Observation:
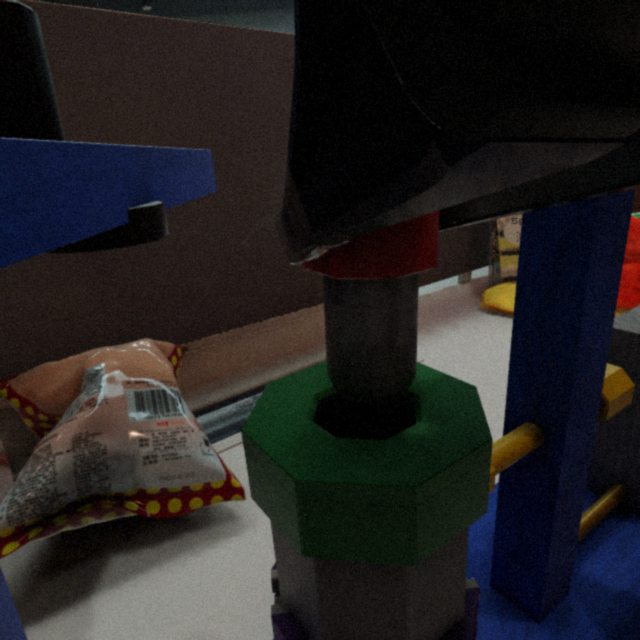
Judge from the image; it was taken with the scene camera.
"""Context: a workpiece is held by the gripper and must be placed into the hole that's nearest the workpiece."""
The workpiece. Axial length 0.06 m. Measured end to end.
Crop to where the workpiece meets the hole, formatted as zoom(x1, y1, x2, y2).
zoom(230, 150, 550, 470)
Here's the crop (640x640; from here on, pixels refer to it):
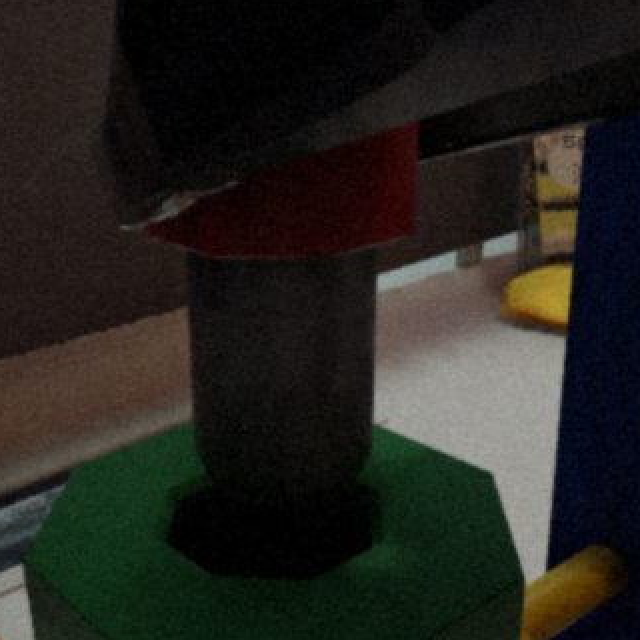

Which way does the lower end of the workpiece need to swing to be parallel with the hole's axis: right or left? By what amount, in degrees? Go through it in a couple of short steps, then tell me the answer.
Lower end at (282, 472)
30 mm back along its center line: (280, 270)
If it were straight, that would be at (278, 270)
The difference has a component of 2.1 px right
At about 7.61 px/mm, that's 2.1 / 7.61 = 0.3 mm
Its rear end leans asin(0.3 / 30) = 1° that way, so its lower end points left
So: 1 deg right

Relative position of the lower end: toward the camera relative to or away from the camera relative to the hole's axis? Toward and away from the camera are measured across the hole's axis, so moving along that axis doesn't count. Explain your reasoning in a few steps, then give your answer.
Lower end at (282, 472), hole at (267, 515)
Gap along the axis ≈ 2.2 mm
Pushed straight in, it lands at (283, 486)
Its miss has a component of 28.7 px away from the camera
Scale that way ≈ 3.57 px/mm
Offset = 28.7 / 3.57 = 8.0 mm
So: Away

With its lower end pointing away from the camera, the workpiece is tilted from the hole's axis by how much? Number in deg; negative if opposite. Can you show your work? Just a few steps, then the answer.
If it were straight, the workpiece would be seen about 62° from end-on
It's seen about 61° from end-on
Its rear end leans 62 - 61 = 1° toward the camera, so its lower end points away from the camera
So: +1
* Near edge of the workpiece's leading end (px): (284, 512)
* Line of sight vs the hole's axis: 60 deg
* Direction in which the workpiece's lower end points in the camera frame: [0.05, 0.94, 0.35]
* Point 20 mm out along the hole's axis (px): (263, 379)
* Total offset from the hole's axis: 8.3 mm
